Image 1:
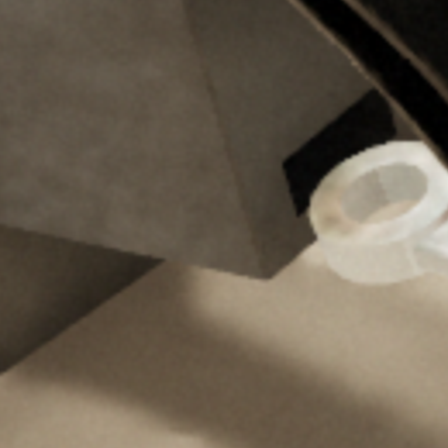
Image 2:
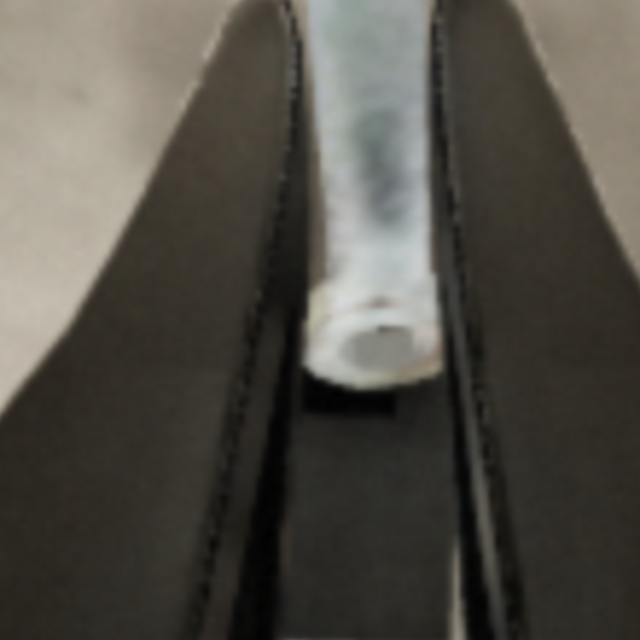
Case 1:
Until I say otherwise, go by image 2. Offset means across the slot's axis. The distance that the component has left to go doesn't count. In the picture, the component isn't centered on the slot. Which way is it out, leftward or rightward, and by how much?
Rightward, 5.8 mm
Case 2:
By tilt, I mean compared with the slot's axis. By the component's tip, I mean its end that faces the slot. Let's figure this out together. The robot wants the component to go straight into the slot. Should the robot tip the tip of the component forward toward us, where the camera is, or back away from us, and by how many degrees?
Back away from us, 3 degrees.
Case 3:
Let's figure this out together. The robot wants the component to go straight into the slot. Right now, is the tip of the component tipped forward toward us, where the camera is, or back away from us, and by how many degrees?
Forward toward us, 3 degrees.
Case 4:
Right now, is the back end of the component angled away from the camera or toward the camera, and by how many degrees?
Away from the camera, 3 degrees
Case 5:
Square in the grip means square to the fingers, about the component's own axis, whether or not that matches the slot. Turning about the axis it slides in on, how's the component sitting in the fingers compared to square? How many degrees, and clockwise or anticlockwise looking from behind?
8 degrees anticlockwise
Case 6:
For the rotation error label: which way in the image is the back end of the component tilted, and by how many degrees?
Right, 2°
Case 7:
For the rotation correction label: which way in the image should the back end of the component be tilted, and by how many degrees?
Left, 2°
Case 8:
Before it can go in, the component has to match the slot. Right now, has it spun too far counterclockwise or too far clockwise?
counterclockwise
